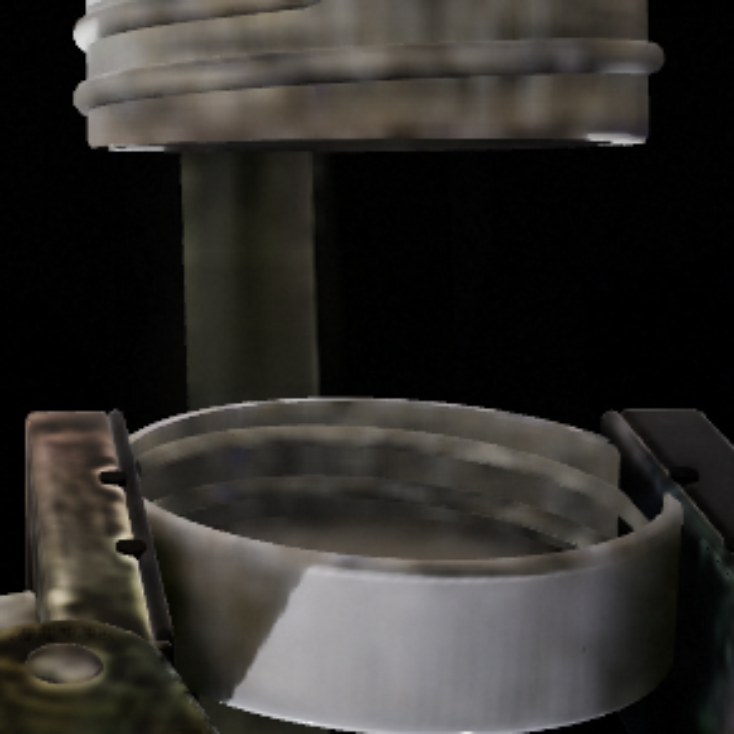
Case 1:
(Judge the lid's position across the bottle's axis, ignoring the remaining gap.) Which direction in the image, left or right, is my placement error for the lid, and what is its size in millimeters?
Right, 1.4 mm

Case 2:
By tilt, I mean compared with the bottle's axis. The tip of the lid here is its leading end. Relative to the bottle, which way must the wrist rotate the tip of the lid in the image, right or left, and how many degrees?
Left, 2 degrees

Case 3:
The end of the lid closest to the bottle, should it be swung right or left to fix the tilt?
It should be swung left.

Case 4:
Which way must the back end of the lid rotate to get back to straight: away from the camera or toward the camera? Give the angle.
Toward the camera, 10°
